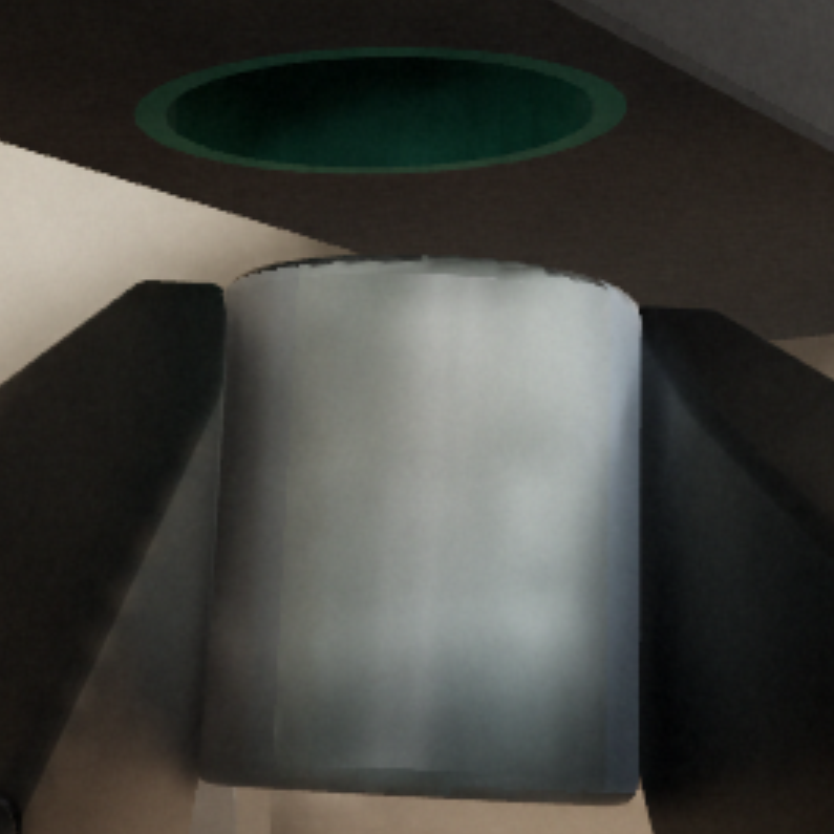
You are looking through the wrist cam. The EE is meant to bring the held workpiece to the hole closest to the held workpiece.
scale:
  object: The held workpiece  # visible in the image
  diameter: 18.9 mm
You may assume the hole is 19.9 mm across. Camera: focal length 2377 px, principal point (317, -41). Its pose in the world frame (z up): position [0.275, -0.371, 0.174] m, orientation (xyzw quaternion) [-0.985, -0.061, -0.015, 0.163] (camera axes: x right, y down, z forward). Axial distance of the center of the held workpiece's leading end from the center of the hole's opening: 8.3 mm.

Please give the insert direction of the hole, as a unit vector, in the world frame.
[-0.13, 0.99, 0.00]

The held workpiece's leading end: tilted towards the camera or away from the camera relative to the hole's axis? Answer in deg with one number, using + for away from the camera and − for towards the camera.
0

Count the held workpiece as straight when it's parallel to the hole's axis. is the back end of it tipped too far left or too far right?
left

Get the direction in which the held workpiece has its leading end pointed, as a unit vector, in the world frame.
[-0.07, 1.00, 0.00]

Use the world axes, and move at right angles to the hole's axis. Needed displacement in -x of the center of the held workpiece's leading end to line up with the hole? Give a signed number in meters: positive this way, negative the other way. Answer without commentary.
0.002
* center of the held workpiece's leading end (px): (430, 293)
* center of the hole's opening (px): (380, 116)
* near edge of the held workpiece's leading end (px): (431, 249)
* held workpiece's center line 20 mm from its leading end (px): (414, 758)
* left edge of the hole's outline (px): (165, 121)
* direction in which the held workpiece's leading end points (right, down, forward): [0.05, -0.95, 0.32]
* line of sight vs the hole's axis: 75°
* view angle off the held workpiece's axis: 79°
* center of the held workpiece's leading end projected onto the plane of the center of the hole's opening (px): (425, 116)
